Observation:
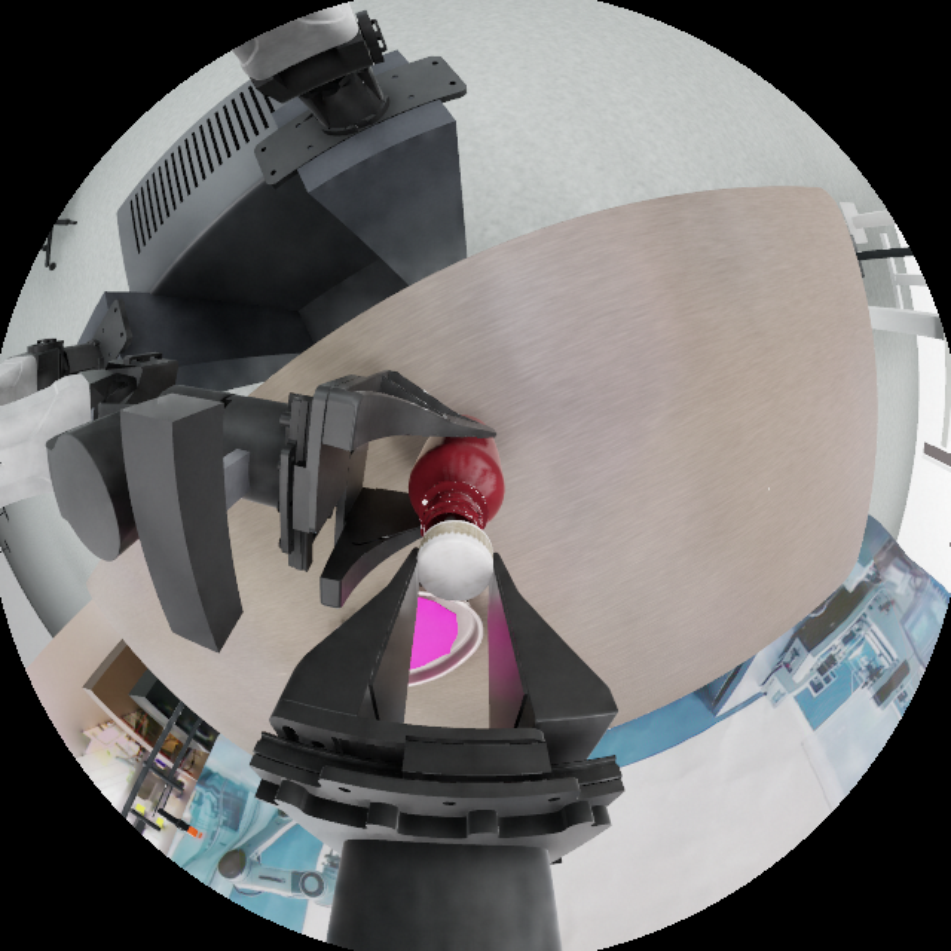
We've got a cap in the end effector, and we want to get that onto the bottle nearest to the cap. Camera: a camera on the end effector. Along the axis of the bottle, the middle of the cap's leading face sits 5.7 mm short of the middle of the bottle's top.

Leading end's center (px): x=455, y=552
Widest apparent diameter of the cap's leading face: 73 px
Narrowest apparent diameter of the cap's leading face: 61 px
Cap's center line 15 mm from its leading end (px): x=453, y=573
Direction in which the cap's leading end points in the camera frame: [0.00, -0.33, 0.94]
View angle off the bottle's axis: 31°
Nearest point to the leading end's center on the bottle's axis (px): x=449, y=542
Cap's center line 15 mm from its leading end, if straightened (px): x=454, y=574
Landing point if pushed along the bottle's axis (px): x=456, y=544

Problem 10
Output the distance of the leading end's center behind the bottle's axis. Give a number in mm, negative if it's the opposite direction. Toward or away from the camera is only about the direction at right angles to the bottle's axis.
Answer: 4.4

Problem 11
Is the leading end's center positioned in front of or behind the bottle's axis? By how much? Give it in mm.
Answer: Behind, 4.4 mm

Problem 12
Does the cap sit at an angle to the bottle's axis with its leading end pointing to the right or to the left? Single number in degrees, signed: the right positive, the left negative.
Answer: 0
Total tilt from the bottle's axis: 1°
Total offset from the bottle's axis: 5.3 mm
